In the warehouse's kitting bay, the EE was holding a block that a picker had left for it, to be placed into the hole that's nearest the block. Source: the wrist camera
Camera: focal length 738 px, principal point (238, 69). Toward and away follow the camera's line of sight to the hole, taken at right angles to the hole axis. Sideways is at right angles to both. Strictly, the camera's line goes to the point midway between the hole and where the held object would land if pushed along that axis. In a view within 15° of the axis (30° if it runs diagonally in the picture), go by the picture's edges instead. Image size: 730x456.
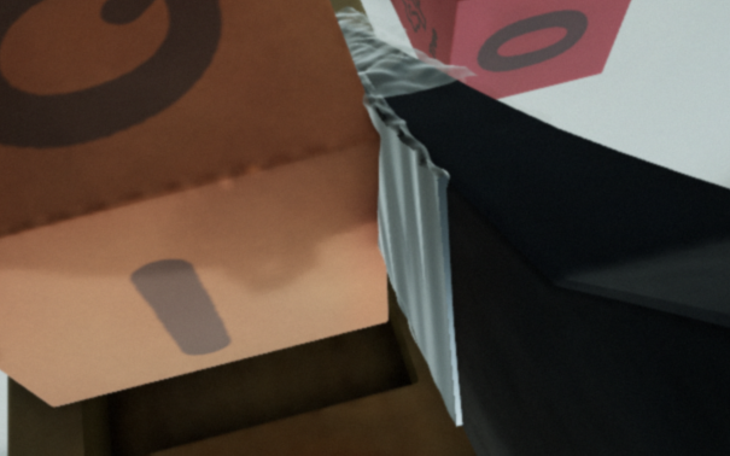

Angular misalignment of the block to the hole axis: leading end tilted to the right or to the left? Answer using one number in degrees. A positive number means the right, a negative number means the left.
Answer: -1
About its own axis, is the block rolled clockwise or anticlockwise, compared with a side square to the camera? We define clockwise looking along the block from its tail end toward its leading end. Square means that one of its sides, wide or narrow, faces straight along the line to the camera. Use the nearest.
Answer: clockwise
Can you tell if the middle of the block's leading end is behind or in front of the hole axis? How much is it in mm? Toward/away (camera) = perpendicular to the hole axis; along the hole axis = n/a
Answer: behind, 2.6 mm
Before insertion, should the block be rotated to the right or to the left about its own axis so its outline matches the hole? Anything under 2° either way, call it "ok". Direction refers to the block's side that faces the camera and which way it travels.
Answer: ok
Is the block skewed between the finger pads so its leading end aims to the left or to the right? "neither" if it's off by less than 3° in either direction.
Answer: neither
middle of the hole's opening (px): (220, 268)
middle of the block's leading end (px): (194, 215)
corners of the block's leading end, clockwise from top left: (43, 133), (303, 64), (389, 322), (52, 409)
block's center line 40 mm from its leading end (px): (124, 66)
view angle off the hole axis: 25°
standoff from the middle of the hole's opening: 16.8 mm
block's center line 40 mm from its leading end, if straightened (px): (118, 70)
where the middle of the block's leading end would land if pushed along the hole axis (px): (215, 256)
